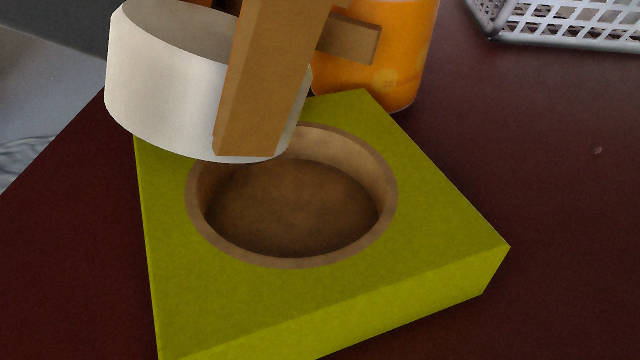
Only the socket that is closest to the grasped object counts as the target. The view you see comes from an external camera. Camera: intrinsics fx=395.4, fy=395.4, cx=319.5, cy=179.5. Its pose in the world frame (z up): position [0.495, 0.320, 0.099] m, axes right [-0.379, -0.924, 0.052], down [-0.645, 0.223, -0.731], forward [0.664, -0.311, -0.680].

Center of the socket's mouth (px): (293, 180)
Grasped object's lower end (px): (205, 112)
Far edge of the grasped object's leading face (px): (205, 79)
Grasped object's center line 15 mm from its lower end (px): (216, 63)
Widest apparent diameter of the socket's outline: 191 px
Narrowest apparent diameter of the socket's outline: 132 px
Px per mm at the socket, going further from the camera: 2.5
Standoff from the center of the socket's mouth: 1.1 cm
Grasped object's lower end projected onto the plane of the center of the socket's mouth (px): (210, 143)
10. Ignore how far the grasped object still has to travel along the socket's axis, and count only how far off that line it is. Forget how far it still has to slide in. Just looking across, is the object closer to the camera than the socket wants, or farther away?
farther away
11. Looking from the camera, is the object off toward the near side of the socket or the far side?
Far side
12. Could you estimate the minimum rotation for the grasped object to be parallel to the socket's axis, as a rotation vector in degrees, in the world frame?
[-20, -4, 0]
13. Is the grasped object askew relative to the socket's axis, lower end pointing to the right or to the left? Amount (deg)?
19° left
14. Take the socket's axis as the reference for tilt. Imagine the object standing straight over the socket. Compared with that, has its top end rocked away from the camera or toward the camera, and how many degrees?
Away from the camera, 8 degrees.
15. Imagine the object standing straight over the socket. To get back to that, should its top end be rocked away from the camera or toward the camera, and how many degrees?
Toward the camera, 8 degrees.
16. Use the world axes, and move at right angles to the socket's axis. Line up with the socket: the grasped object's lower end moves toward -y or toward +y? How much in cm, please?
1.8 cm -y
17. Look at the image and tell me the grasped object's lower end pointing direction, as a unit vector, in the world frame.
[-0.06, 0.35, -0.94]
